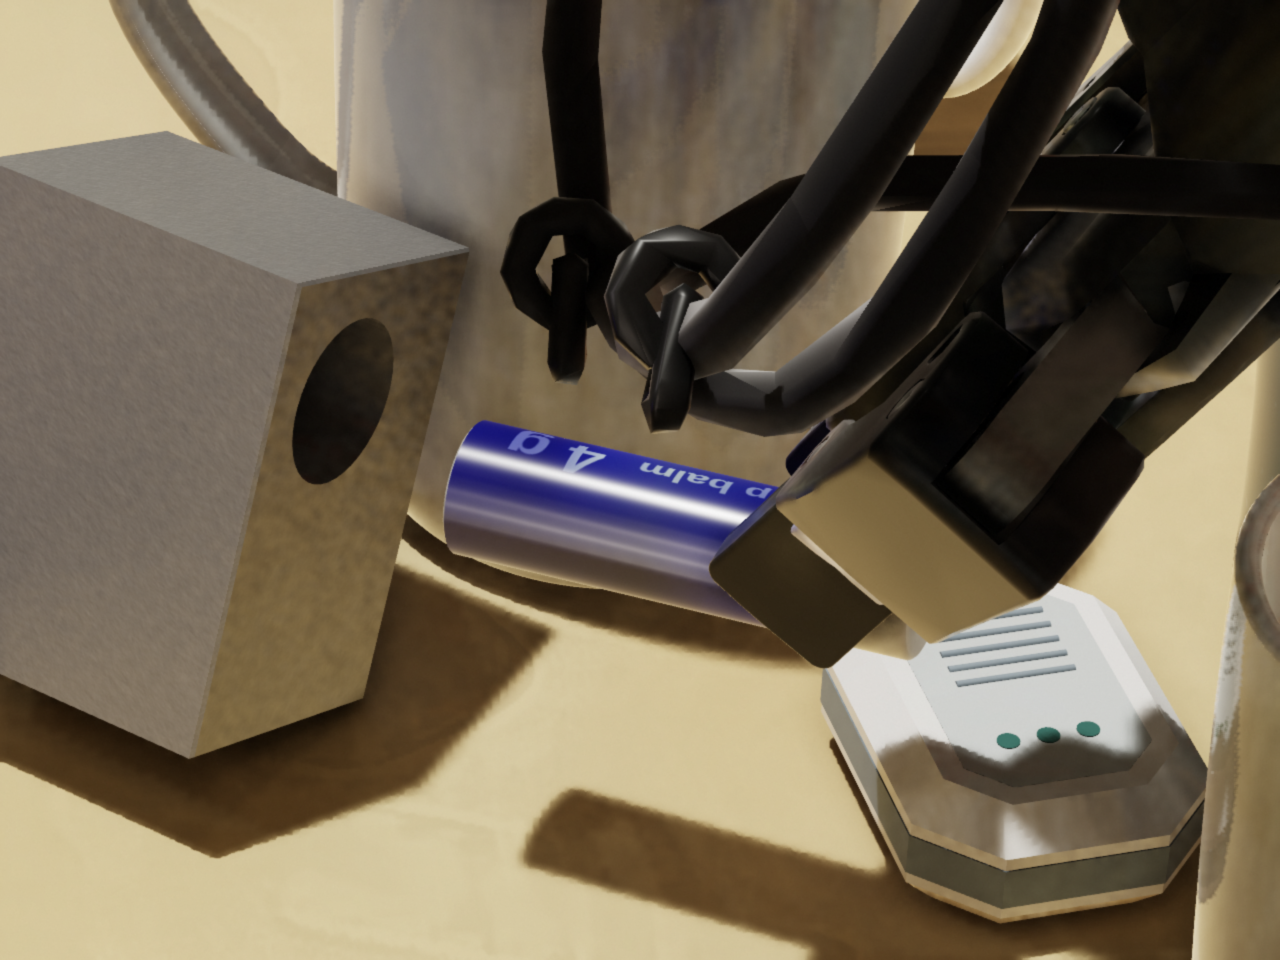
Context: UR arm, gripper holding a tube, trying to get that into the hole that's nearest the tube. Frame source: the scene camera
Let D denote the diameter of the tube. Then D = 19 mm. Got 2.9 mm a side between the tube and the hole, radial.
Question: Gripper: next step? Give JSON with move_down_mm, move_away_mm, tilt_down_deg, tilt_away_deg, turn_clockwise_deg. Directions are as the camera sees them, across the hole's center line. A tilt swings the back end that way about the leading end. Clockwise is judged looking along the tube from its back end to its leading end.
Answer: {"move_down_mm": -4.4, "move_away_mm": 3.3, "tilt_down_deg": 9, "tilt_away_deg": -7, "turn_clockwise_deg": 0}
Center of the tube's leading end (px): x=467, y=486
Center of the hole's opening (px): x=343, y=401
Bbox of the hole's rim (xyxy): [292, 318, 393, 484]
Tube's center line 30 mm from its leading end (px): x=670, y=533
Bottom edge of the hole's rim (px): x=309, y=483
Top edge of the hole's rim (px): x=377, y=319
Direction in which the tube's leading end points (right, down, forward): [-0.93, -0.21, 0.30]
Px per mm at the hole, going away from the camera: 3.3
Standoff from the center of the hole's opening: 24.7 mm
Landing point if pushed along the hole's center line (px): x=321, y=426
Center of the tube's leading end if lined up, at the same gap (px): x=489, y=461
